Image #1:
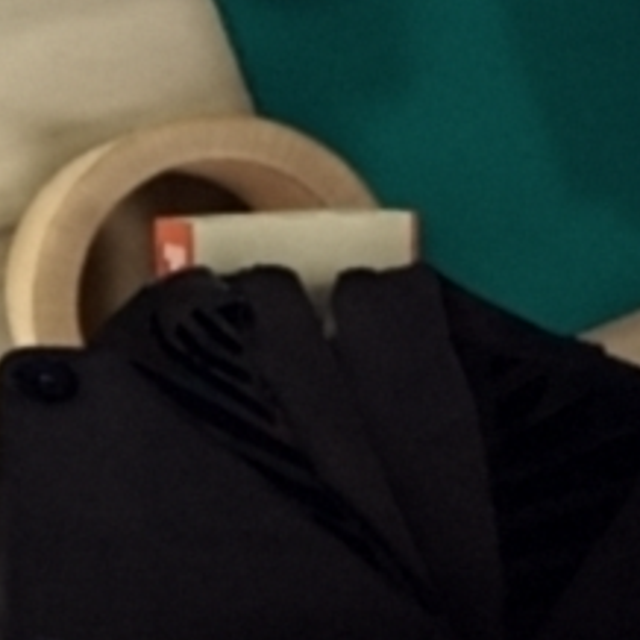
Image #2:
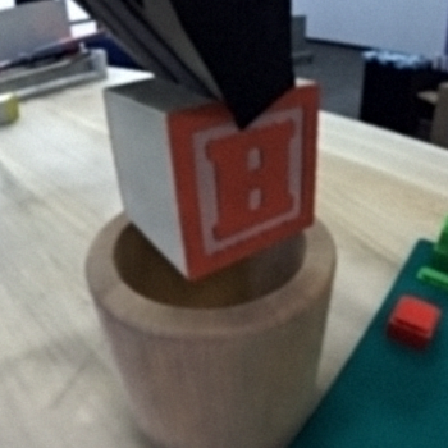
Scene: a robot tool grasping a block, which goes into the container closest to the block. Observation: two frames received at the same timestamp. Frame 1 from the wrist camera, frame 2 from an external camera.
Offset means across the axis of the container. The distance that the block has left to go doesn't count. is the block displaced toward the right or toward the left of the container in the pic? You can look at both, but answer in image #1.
toward the right

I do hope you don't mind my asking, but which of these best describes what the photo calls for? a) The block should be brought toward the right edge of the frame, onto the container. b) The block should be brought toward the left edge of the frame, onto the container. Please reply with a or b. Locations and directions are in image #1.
b

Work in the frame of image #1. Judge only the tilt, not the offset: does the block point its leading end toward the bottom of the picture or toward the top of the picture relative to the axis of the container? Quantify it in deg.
up, 1°

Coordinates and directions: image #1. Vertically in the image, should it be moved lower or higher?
Higher

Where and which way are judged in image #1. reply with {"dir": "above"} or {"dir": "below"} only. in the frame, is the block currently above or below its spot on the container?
{"dir": "below"}
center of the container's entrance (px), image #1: (221, 303)
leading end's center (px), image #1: (260, 310)
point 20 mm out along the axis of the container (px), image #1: (251, 310)
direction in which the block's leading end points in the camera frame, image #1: [-0.04, -0.05, 1.00]
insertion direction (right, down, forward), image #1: [-0.07, -0.03, 1.00]
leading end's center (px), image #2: (214, 219)
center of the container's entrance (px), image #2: (209, 240)
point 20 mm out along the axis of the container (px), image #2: (204, 159)
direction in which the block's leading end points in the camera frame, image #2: [0.02, 0.83, 0.56]
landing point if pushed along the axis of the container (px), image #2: (215, 250)
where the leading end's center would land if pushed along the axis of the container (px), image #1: (248, 308)
